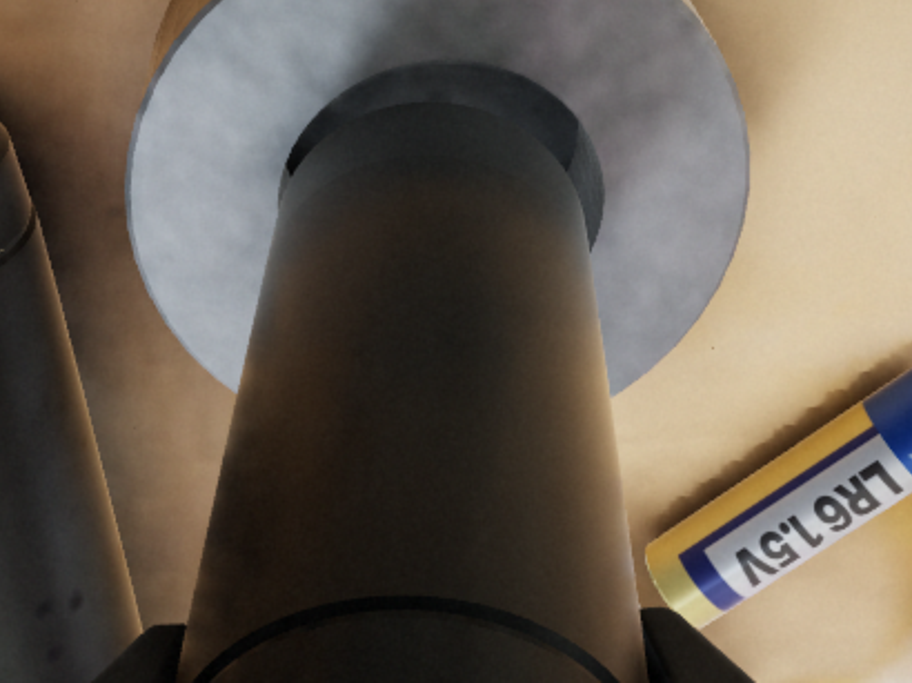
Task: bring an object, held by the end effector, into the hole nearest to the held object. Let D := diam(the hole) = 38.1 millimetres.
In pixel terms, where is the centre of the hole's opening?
[441, 209]

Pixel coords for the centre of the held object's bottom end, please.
[430, 242]

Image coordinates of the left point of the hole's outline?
[279, 231]

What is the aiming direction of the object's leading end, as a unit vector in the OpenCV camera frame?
[0.02, -0.42, 0.91]

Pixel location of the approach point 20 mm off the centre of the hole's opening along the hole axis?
[456, 306]

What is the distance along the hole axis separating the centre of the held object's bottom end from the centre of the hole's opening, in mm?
4 mm

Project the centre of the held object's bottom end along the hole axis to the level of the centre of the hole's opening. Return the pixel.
[428, 222]

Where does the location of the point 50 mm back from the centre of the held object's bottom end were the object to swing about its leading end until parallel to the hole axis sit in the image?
[471, 558]

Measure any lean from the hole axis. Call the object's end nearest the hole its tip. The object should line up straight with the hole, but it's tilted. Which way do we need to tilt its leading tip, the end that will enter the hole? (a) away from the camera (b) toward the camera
b

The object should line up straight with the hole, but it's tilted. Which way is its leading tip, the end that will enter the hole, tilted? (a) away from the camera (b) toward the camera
a

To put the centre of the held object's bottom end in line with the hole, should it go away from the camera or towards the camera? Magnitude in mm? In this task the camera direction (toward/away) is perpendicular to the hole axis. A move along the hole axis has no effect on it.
towards, 2 mm

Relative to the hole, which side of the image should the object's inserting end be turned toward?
Left

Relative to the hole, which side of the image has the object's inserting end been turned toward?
Right

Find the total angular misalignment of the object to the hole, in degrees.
6.0 degrees
